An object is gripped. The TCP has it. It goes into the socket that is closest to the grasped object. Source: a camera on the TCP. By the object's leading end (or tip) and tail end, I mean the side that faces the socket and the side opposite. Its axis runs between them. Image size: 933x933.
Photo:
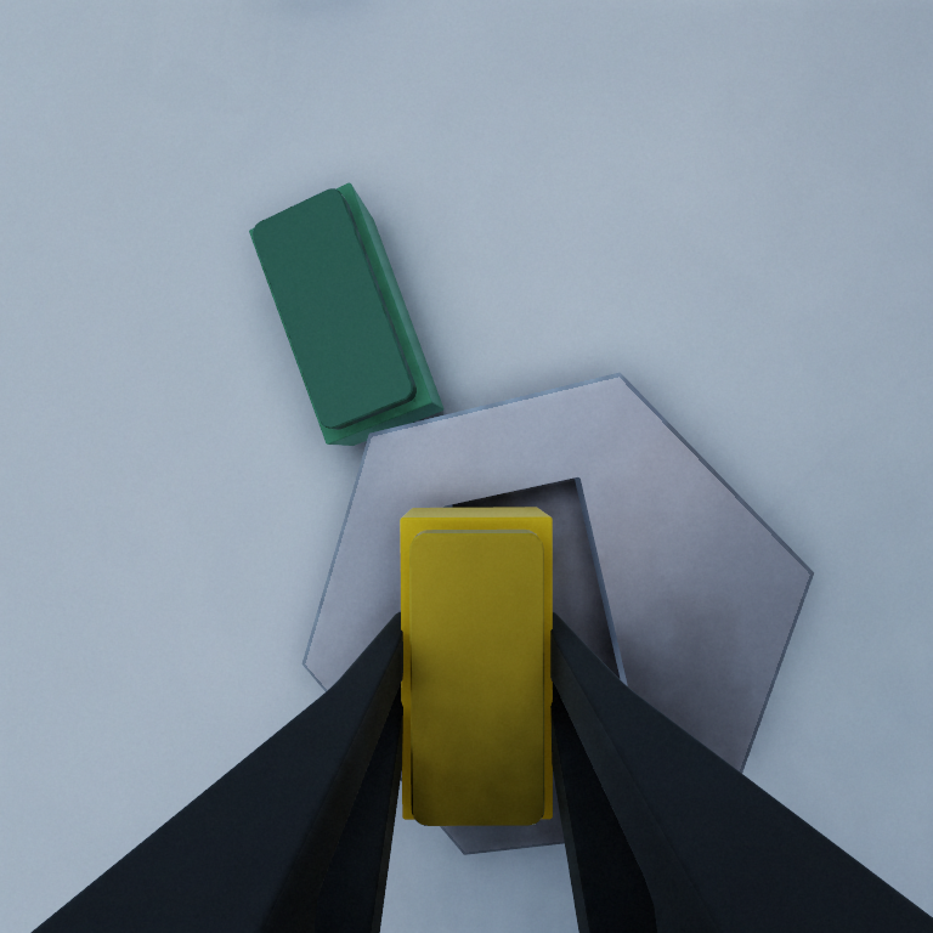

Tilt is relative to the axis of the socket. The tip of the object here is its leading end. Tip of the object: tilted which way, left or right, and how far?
7° to the left
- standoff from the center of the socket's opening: 2.3 mm
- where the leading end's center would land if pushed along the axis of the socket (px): (476, 630)
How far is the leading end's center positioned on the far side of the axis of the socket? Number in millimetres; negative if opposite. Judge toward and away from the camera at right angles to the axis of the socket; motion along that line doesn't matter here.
+4.2
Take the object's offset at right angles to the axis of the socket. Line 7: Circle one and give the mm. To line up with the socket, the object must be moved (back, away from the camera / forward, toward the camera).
Forward, toward the camera, 4.2 mm
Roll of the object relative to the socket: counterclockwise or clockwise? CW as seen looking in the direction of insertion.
clockwise
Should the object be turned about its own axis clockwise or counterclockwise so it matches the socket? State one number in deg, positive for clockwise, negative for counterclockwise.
-13
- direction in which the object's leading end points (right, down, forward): [0.00, -0.02, 1.00]
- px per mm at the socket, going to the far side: 3.9
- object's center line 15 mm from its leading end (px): (476, 660)
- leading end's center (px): (475, 634)
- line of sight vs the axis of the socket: 20°
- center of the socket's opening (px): (539, 622)
